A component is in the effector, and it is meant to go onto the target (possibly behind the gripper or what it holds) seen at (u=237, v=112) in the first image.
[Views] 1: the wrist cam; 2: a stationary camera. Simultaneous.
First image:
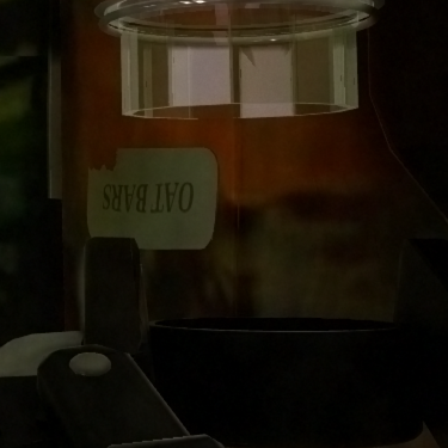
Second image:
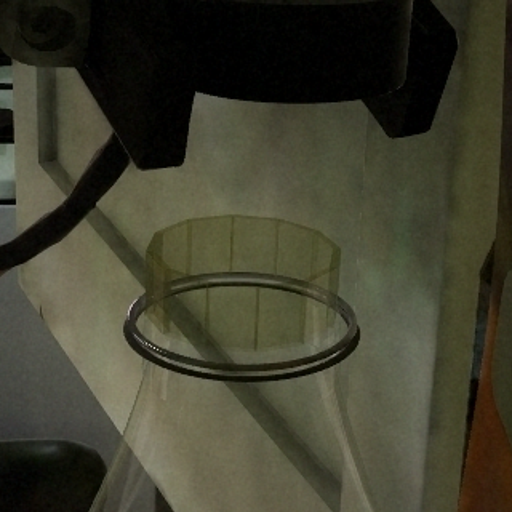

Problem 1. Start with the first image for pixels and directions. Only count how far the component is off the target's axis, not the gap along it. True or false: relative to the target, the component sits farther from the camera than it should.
True
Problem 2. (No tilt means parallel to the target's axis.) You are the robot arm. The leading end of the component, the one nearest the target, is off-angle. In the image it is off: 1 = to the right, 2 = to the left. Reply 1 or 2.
2
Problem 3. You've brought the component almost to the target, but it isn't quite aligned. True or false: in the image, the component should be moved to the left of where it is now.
True
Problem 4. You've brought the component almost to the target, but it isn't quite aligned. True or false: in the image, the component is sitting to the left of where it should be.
False
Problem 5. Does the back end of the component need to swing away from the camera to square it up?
Yes
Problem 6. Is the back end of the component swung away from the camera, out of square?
No
